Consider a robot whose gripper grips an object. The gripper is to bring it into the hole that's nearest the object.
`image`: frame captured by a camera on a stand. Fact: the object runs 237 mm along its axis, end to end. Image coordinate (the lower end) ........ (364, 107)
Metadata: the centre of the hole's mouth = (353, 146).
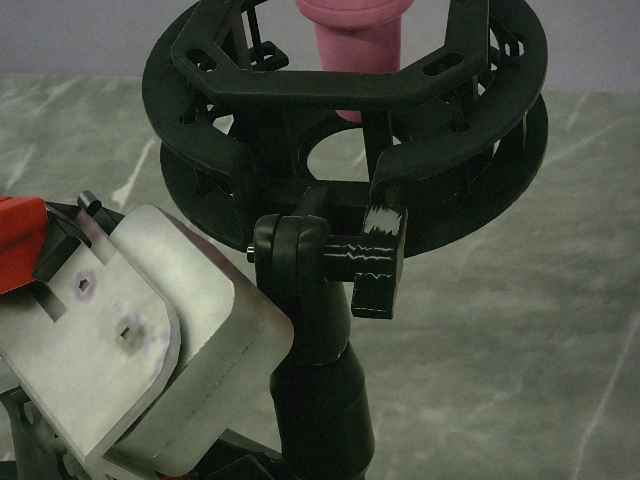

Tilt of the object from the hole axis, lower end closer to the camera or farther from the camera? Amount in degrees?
closer, 1 deg

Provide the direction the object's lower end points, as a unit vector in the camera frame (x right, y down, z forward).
[0.08, 0.74, 0.66]

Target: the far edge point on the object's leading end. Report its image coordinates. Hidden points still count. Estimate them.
(362, 89)

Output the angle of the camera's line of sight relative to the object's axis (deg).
54 deg

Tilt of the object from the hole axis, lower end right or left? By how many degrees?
left, 1 deg

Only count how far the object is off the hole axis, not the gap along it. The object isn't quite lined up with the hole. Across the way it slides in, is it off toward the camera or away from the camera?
away

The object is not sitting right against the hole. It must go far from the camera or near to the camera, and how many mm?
Near to the camera, by 6 mm.

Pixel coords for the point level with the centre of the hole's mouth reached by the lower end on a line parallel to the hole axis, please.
(366, 131)

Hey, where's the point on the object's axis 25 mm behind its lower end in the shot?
(358, 30)

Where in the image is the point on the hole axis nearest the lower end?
(350, 122)
